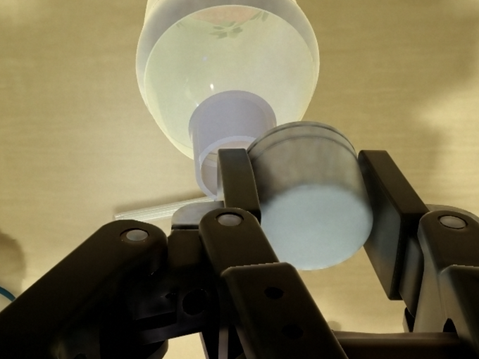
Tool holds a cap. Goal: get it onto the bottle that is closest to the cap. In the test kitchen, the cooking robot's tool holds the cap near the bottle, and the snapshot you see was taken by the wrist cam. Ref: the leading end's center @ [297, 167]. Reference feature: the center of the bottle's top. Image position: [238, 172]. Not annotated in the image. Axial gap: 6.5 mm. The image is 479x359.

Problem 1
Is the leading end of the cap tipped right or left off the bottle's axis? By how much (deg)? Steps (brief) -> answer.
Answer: Leading end at [297, 167]
20 mm back along its center line: [308, 217]
If it were straight, that would be at [309, 216]
The difference has a component of 0.6 px left
At about 4.15 px/mm, that's 0.6 / 4.15 = 0.1 mm
Its tail end leans asin(0.1 / 20) = 0° that way
Answer: 0°

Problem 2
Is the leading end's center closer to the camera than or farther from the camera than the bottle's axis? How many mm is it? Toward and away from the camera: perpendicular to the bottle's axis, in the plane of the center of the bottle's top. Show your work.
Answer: Leading end at [297, 167], bottle at [238, 172]
Gap along the axis ≈ 6.5 mm
Pushed straight on, it lands at [293, 153]
Its miss has a component of 8.9 px closer to the camera
Scale that way ≈ 2.85 px/mm
Offset = 8.9 / 2.85 = 3.1 mm
Answer: 3.1 mm closer

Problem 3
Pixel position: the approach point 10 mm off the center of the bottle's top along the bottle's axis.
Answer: [241, 194]

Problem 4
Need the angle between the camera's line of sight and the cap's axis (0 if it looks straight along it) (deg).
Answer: 38
